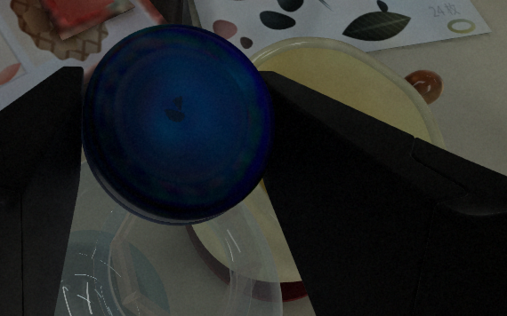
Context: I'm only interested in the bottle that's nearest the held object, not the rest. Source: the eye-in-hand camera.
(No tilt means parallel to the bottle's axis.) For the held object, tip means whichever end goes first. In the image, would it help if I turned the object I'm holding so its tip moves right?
No
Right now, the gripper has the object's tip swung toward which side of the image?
Right
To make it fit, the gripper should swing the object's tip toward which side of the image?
Left
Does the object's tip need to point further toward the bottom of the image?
Yes
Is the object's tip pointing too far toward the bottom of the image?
No
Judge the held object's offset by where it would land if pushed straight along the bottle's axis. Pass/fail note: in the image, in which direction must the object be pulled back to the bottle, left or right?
Right
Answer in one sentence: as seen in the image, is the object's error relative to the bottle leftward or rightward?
Its error is leftward.
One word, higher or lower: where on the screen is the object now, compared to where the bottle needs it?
higher
